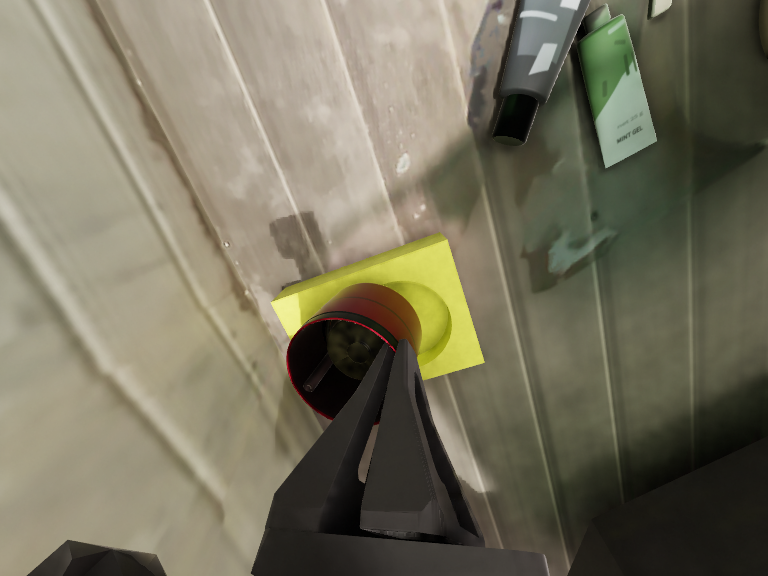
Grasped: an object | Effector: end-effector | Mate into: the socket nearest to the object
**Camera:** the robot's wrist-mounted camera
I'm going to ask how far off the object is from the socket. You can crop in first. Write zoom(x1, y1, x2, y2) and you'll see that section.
zoom(210, 180, 460, 430)
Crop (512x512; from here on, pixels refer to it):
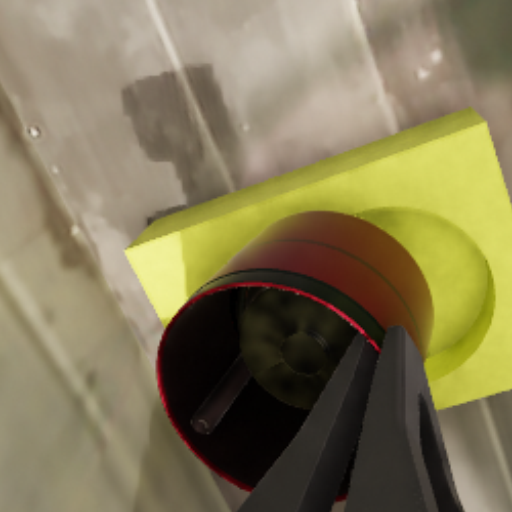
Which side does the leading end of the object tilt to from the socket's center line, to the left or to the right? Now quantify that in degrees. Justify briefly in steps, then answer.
Leading end at x=332, y=305
50 mm back along its center line: x=275, y=400
If it were straight, that would be at x=319, y=399
The difference has a component of 44.5 px to the left
At about 4.06 px/mm, that's 44.5 / 4.06 = 11.0 mm
Its rear end leans asin(11.0 / 50) = 13° that way, so its leading end points to the right
So: 13° right
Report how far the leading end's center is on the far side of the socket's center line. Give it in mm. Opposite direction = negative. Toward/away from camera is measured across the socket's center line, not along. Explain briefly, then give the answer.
Leading end at x=332, y=305, socket at x=393, y=302
Gap along the axis ≈ 9.4 mm
Pushed straight in, it lands at x=334, y=292
Its miss has a component of 7.6 px nearer to the camera
Scale that way ≈ 2.68 px/mm
Offset = 7.6 / 2.68 = 2.8 mm
So: -2.8
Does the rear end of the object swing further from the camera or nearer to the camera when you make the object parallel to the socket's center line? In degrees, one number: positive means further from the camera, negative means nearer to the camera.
-2
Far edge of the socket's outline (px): x=388, y=388
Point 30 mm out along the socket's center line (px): x=396, y=349
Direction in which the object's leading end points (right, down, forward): [0.25, -0.34, 0.91]
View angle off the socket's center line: 27°
